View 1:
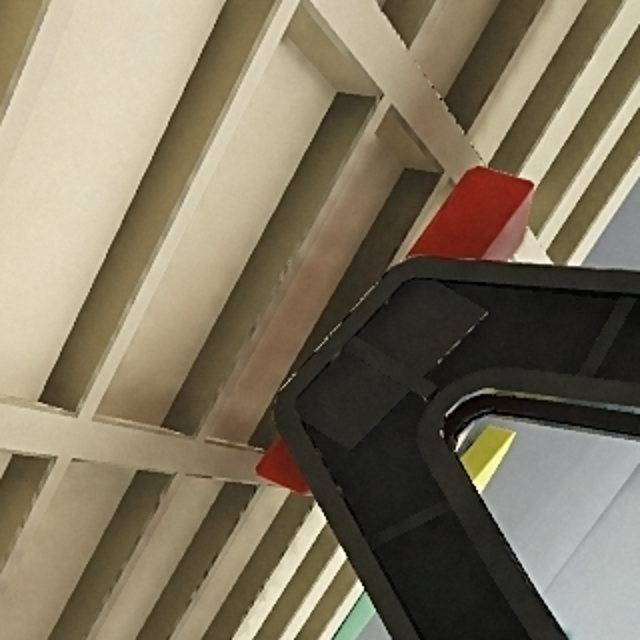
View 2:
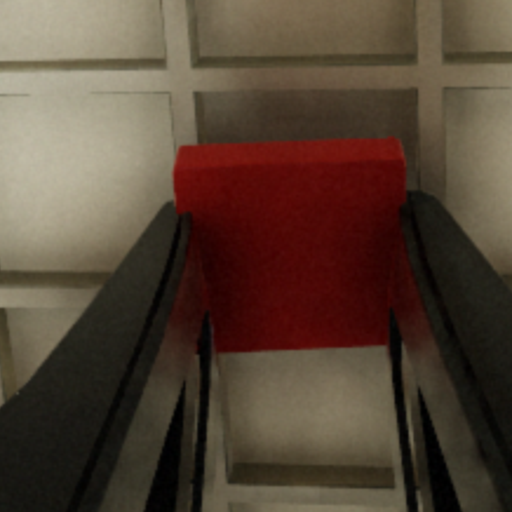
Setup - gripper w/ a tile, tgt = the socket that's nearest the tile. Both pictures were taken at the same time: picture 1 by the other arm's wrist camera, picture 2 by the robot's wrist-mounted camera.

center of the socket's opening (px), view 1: (325, 304)
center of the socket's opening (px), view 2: (309, 192)
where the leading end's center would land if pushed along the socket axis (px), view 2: (296, 211)
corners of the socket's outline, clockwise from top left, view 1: (390, 105), (443, 172), (277, 455), (205, 440)
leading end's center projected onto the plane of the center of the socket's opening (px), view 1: (305, 330)
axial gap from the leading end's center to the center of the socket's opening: 5.2 mm
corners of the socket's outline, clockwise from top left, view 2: (194, 92), (416, 89), (421, 290), (211, 288)
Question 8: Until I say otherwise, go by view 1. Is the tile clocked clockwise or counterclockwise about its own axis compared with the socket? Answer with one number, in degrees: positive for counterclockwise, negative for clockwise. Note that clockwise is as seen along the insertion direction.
-2
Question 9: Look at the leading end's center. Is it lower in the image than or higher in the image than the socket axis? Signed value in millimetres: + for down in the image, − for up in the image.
+2.3
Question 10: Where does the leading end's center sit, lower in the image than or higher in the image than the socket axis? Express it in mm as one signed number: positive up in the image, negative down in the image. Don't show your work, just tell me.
-2.3
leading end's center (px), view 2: (292, 233)
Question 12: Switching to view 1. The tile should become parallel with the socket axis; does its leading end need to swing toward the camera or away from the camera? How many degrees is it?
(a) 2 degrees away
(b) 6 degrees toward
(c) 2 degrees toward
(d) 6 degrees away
d
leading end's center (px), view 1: (363, 344)
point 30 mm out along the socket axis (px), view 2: (279, 360)
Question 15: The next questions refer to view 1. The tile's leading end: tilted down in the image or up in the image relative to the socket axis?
up
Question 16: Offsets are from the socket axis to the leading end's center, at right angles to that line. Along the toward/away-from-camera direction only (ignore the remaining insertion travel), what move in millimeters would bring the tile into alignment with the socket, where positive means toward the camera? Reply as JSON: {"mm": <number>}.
{"mm": -1.9}
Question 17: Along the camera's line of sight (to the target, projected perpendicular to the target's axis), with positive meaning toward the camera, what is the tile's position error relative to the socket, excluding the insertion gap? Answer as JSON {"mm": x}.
{"mm": 1.9}
